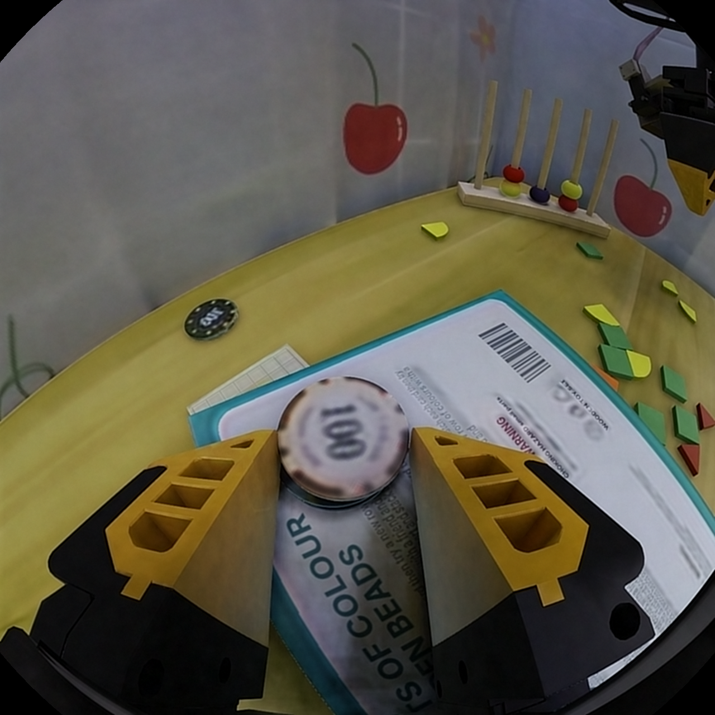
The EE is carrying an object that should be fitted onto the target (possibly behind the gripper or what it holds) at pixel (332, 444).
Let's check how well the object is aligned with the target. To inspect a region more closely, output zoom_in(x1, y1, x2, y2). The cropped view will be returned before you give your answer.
zoom_in(250, 340, 520, 610)
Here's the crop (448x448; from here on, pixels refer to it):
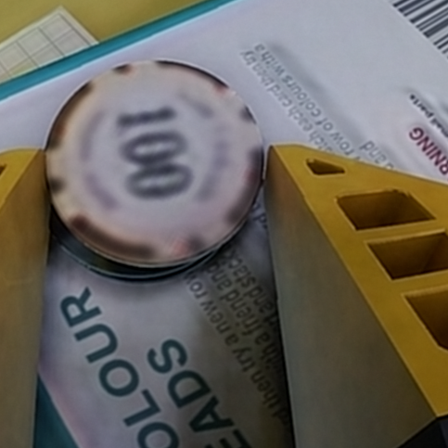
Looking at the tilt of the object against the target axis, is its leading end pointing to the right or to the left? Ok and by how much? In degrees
right, 1°
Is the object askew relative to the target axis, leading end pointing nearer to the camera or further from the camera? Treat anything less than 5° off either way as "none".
further
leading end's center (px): [153, 160]
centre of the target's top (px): [137, 174]
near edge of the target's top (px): [150, 274]
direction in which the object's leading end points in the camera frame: [0.01, 0.56, 0.83]
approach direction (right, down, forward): [0.01, 0.66, 0.75]
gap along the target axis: 5.0 mm
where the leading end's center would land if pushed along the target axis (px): [155, 172]
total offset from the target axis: 3.5 mm
